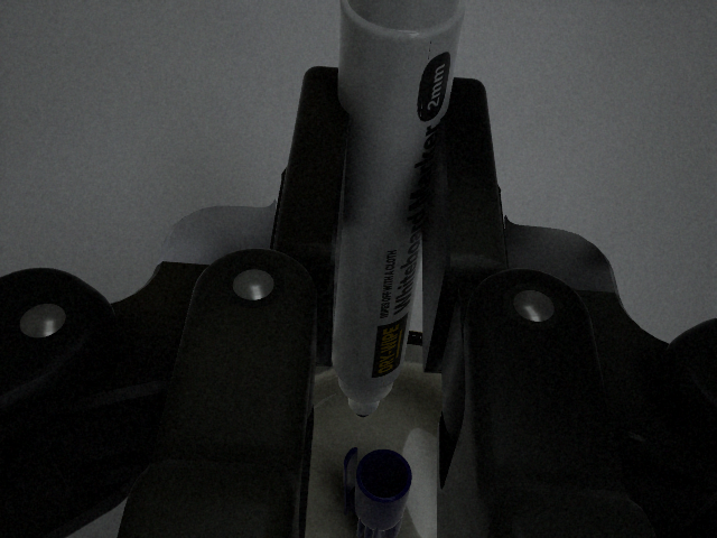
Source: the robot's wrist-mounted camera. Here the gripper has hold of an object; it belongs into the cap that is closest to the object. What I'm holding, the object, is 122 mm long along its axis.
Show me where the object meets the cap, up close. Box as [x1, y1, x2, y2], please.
[240, 308, 470, 538]
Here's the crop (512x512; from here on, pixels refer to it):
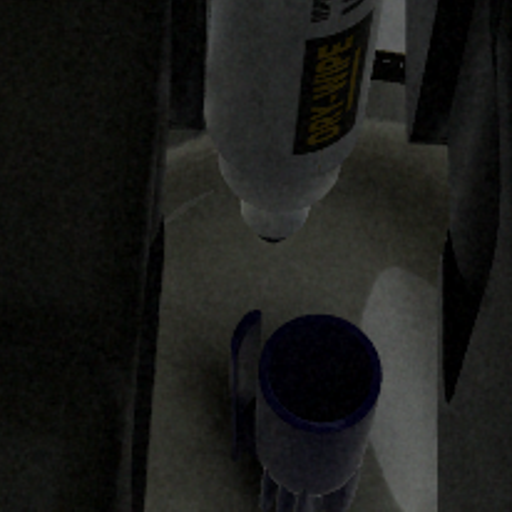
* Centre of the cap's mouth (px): (320, 371)
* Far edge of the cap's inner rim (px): (325, 322)
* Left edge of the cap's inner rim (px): (268, 364)
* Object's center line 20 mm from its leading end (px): (280, 152)
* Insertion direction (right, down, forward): [-0.03, 0.63, 0.78]
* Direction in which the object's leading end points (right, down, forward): [-0.04, 0.58, 0.81]
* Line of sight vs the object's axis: 24 degrees
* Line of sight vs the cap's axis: 23 degrees
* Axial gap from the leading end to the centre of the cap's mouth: 33.5 mm
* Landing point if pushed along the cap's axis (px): (262, 363)
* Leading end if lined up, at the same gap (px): (338, 245)
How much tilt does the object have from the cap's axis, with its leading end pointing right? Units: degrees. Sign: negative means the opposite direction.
-1
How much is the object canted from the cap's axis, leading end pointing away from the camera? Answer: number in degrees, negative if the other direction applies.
3
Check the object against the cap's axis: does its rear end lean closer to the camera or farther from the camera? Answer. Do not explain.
Closer
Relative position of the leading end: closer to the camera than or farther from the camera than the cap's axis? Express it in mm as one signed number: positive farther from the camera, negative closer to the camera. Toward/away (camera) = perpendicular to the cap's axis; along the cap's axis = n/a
0.1
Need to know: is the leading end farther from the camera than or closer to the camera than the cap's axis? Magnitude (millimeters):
0.1 mm farther
